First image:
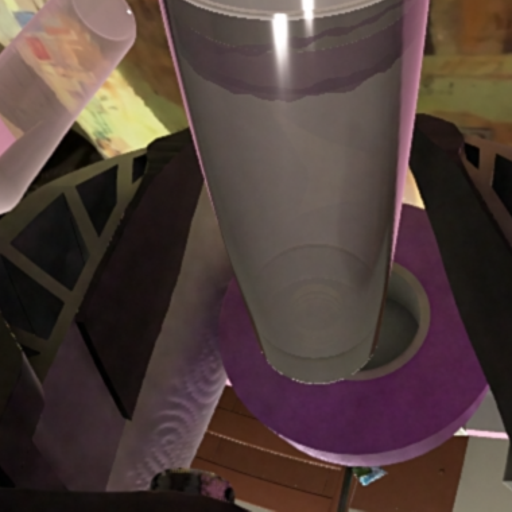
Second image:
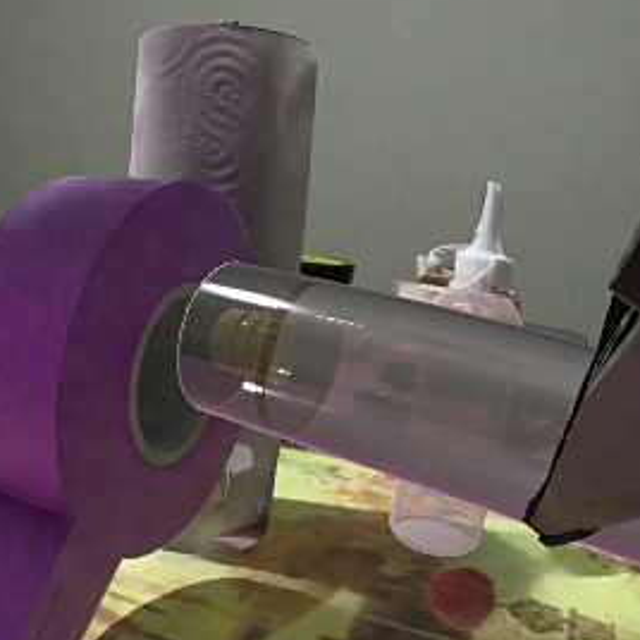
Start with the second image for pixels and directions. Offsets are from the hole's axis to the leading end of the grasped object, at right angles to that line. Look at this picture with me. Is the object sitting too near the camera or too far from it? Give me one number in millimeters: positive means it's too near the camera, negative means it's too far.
-8.7 mm

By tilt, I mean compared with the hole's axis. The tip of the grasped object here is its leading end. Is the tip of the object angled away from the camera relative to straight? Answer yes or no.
yes

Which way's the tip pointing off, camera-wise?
Away from the camera.

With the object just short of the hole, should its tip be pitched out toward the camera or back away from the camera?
Out toward the camera

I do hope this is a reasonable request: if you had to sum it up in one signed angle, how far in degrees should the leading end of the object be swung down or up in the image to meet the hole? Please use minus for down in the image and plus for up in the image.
-4°

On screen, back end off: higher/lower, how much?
Lower, 4°

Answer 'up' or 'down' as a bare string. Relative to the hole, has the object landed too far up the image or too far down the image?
up

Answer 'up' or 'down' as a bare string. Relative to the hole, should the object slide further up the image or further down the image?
down

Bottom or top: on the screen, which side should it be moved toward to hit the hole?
bottom
